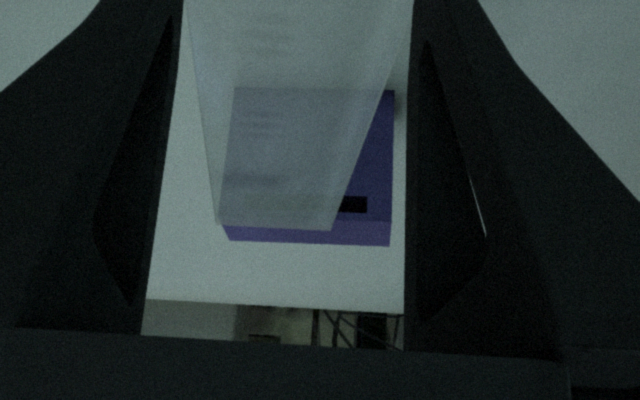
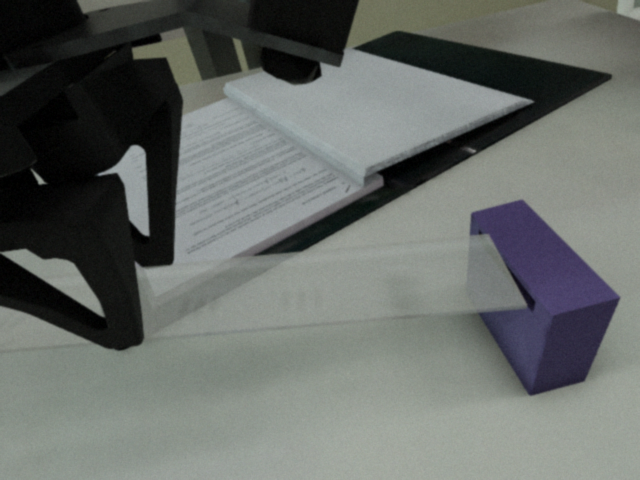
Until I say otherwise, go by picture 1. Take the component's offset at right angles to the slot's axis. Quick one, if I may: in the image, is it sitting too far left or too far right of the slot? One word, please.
left
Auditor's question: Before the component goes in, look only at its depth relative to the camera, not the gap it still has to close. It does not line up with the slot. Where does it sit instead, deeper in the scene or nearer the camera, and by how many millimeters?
Nearer the camera, 8.7 mm
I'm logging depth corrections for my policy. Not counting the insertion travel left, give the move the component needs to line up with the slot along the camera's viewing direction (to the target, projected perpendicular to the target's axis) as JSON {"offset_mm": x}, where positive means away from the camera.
{"offset_mm": 8.7}
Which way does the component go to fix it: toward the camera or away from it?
Away from the camera, 8.7 mm.
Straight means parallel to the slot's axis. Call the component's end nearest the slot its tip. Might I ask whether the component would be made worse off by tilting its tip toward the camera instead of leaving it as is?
No
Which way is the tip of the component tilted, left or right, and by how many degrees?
Left, 8 degrees
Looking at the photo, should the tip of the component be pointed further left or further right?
It should be pointed further right.
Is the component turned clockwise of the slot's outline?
No.
